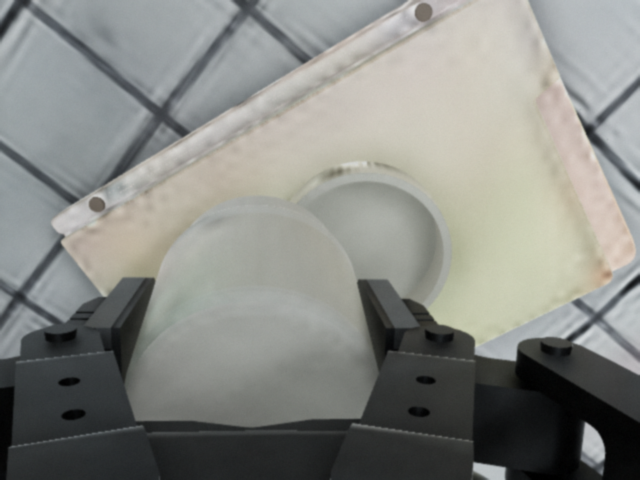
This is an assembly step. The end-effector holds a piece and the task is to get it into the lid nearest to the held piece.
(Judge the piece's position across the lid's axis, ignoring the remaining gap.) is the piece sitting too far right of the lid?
no
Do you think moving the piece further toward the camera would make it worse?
No
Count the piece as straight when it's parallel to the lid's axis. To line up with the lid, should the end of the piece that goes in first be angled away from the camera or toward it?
away
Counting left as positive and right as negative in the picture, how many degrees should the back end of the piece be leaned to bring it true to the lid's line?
4°
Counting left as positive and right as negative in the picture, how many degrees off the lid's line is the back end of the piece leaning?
-4°
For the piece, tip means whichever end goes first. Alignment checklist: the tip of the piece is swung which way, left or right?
left
